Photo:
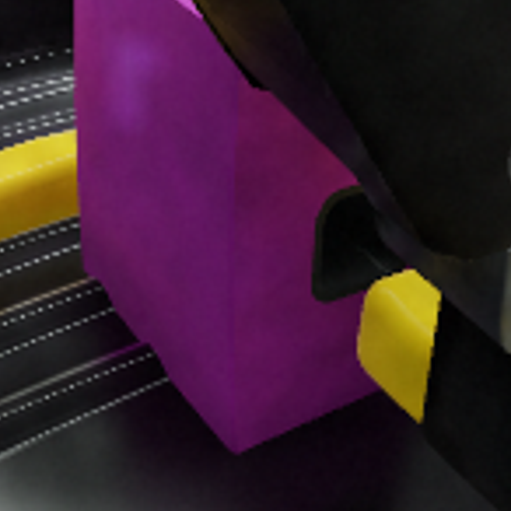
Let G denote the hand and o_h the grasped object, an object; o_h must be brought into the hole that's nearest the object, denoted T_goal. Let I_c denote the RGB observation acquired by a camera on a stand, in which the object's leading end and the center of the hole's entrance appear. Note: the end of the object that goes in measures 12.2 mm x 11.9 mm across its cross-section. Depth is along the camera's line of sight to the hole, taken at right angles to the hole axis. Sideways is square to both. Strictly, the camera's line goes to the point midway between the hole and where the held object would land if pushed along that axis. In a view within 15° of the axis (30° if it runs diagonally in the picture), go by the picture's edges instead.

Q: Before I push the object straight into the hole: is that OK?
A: No. Move the object 0.41 cm up in the image and 0.10 cm farther from the camera. Then push it straight in.
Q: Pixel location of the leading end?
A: (387, 303)
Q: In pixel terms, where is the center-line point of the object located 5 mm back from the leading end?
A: (414, 326)
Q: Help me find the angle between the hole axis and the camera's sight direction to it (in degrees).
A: 48°
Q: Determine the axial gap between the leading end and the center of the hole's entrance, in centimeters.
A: 0.98 cm
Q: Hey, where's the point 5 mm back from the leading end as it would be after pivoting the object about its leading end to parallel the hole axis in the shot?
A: (414, 326)
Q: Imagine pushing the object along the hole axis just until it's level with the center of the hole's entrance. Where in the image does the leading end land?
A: (339, 261)
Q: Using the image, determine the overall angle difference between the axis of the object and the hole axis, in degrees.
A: 0°
